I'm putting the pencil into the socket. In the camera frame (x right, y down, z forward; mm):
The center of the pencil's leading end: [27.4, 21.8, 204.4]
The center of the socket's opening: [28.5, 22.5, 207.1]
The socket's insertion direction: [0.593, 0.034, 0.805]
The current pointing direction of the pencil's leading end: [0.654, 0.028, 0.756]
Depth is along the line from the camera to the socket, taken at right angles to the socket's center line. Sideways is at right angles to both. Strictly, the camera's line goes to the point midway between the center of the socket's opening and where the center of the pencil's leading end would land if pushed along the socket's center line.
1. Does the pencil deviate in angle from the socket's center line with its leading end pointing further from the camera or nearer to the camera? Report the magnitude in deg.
4.5 deg nearer
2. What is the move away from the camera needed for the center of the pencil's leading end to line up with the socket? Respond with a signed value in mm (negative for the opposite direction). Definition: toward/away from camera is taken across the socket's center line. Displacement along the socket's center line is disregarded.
0.8
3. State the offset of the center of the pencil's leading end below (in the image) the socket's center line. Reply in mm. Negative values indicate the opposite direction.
-0.5
